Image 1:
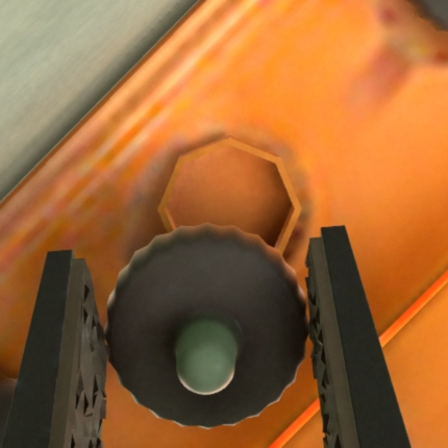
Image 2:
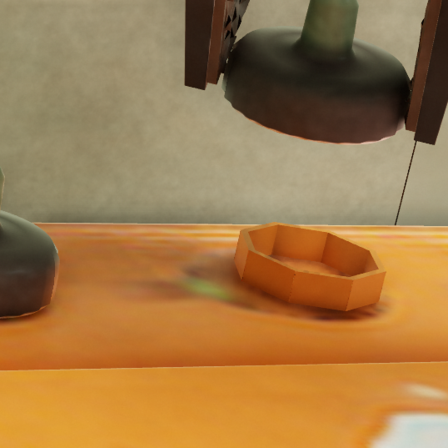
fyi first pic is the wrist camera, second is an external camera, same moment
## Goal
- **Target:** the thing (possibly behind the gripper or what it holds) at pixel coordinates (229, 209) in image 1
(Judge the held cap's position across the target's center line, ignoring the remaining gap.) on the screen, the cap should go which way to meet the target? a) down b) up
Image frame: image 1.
b
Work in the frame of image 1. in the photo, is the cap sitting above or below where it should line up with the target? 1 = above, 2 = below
2
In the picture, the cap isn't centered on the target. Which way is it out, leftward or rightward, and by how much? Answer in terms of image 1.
Leftward, 4 mm
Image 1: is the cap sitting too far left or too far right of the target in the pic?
too far left
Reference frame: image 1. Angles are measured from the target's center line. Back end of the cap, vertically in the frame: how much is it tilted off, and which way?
5.8°, down
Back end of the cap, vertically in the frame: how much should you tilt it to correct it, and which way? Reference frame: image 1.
5.8°, up
